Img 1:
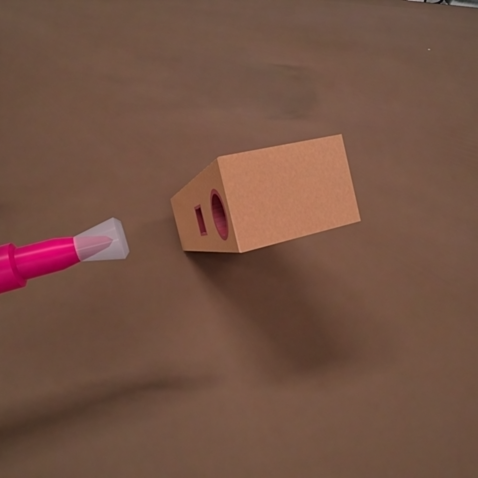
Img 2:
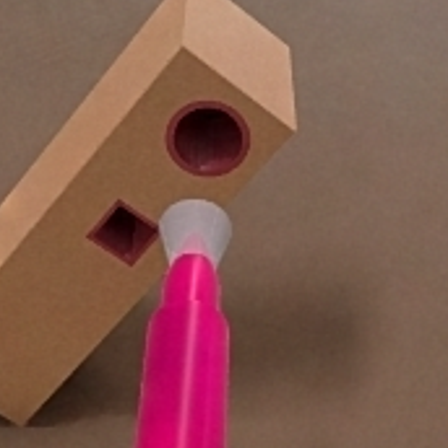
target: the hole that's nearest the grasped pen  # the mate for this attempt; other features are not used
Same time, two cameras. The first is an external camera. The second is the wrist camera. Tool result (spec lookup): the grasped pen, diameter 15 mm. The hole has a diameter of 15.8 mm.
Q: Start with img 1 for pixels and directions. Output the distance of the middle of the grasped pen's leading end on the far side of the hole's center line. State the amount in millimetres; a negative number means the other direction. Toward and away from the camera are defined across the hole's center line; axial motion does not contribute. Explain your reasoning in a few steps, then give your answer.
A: Img 1: leading end at (125, 236), hole at (218, 214)
Img 2: leading end at (195, 224), hole at (207, 139)
Let g be the gap along the axis, d the offset away from img 1's camera, and s the offset downward in img 1
s ≈ 0.0 mm
In img 1 it looks 33.6 mm out along the axis: 0.96 g + 0.26 d = 33.6
In img 2 it looks -1.7 mm across the axis (right is positive): -0.6 d + 0.8 s = -1.7
Solving: g = 34.2 mm, d = 2.8 mm
=> 2.8
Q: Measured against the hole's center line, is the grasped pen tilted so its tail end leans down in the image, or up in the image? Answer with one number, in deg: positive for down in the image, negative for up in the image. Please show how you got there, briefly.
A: Leading end at (125, 236)
30 mm back along its center line: (34, 260)
If it were straight, that would be at (32, 258)
The difference has a component of 3.1 px down in the image
At about 3.05 px/mm, that's 3.1 / 3.05 = 1.0 mm
Its tail end leans asin(1.0 / 30) = 2° that way, so its leading end points up in the image
=> 2
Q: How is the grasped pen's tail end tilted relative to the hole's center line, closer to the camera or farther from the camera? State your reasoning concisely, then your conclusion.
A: Leading end at (125, 236)
30 mm back along its center line: (34, 260)
If it were straight, that would be at (32, 258)
The difference has a component of 1.1 px farther from the camera
At about 0.6 px/mm, that's 1.1 / 0.6 = 1.8 mm
Its tail end leans asin(1.8 / 30) = 3° that way, so its leading end points closer to the camera
=> Farther
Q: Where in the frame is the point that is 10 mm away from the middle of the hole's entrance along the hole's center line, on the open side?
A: (192, 220)
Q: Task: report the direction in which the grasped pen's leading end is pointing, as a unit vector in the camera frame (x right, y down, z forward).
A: [0.93, -0.27, 0.24]
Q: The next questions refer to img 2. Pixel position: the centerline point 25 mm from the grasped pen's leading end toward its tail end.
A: (190, 298)
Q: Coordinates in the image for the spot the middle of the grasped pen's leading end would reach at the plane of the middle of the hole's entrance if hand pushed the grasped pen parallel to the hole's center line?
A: (200, 148)
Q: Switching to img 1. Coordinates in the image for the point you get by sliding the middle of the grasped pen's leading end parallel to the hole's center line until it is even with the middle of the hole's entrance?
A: (216, 215)
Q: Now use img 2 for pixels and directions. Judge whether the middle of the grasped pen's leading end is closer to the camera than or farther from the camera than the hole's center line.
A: Farther
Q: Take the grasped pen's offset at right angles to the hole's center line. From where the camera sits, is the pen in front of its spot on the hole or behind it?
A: behind
